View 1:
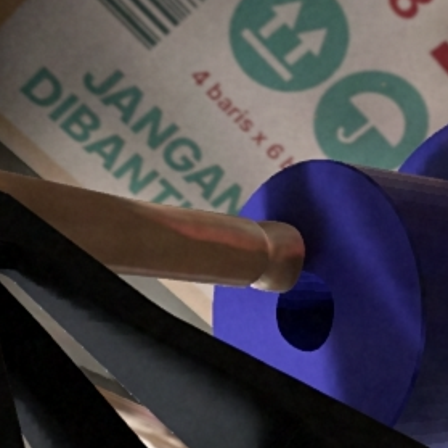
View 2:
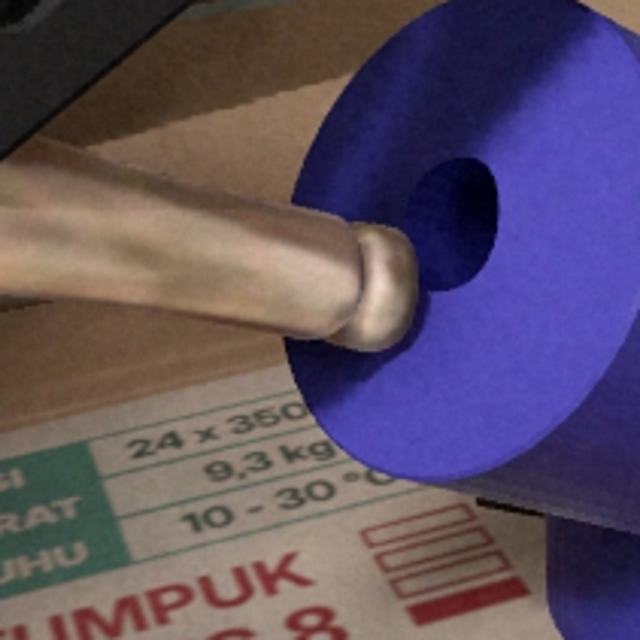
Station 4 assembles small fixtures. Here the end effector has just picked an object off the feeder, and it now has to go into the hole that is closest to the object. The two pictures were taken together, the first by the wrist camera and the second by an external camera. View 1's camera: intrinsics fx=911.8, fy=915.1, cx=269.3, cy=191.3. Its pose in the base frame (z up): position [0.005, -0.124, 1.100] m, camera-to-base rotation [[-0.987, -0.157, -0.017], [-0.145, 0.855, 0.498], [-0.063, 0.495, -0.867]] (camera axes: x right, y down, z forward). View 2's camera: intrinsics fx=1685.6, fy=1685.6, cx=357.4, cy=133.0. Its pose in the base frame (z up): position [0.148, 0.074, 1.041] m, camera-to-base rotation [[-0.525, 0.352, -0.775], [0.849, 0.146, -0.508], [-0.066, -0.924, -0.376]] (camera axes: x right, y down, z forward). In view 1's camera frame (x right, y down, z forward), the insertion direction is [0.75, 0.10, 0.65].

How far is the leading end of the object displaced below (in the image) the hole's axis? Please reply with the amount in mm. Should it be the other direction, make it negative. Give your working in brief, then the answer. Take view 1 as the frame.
Leading end at (282, 257), hole at (304, 311)
Gap along the axis ≈ 2.2 mm
Pushed straight in, it lands at (290, 258)
Its miss has a component of 52.2 px up in the image
Scale that way ≈ 5.09 px/mm
Offset = 52.2 / 5.09 = 10.3 mm
Final answer: -10.3
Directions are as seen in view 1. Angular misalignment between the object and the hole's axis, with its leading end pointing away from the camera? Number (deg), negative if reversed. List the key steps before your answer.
If it were straight, the object would be seen about 48° from end-on
It's seen about 52° from end-on
Its tail end leans 52 - 48 = 4° away from the camera, so its leading end points toward the camera
Final answer: -4
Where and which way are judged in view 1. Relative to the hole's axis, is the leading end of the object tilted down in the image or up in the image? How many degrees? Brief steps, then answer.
Leading end at (282, 257)
30 mm back along its center line: (151, 239)
If it were straight, that would be at (156, 248)
The difference has a component of 8.4 px up in the image
At about 5.62 px/mm, that's 8.4 / 5.62 = 1.5 mm
Its tail end leans asin(1.5 / 30) = 3° that way, so its leading end points down in the image
Final answer: Down, 3°
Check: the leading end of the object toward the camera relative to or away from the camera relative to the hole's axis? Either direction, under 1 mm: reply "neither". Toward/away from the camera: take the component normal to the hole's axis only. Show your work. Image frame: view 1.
View 1: leading end at (282, 257), hole at (304, 311)
View 2: leading end at (380, 289), hole at (449, 224)
Let g be the gap along the axis, d the offset away from view 1's camera, and s the offset downward in view 1
s ≈ -10.3 mm
In view 1 it looks 4.5 mm out along the axis: 0.73 g + 0.69 d + 0.03 s = 4.5
In view 2 it looks 4.9 mm out along the axis: 0.71 g - 0.47 d - 0.53 s = 4.9
Solving: g = 2.3 mm, d = 4.6 mm
Final answer: Away
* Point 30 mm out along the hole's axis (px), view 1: (178, 308)
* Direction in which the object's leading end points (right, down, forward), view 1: [0.79, 0.15, 0.59]
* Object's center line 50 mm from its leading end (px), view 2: (20, 214)
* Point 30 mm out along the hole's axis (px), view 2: (262, 151)
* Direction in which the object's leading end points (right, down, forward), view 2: [0.72, 0.21, 0.66]
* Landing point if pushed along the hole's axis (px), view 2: (393, 294)
